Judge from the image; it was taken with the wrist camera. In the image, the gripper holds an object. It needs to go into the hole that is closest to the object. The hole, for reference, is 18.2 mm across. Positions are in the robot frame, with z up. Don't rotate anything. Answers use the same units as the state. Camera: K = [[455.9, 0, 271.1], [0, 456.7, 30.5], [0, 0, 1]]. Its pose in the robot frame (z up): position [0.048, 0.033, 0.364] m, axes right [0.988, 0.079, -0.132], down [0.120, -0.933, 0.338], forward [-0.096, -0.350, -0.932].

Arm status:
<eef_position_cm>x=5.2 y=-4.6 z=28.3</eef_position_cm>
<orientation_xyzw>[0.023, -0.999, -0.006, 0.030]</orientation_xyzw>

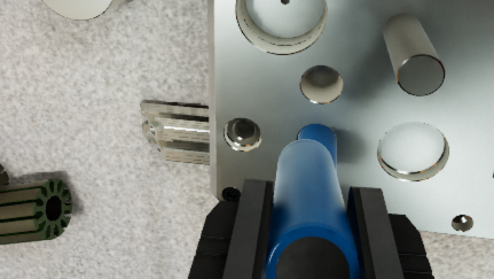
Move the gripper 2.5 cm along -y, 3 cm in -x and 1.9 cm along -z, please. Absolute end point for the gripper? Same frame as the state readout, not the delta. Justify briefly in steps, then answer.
Now at x=5.2 y=-4.6 z=28.3
Move by x=-3.0 y=-2.5 z=-1.9
x: 5.2 - 3.0 = 2.2
y: -4.6 - 2.5 = -7.1
z: 28.3 - 1.9 = 26.4
Answer: x=2.2 y=-7.1 z=26.4
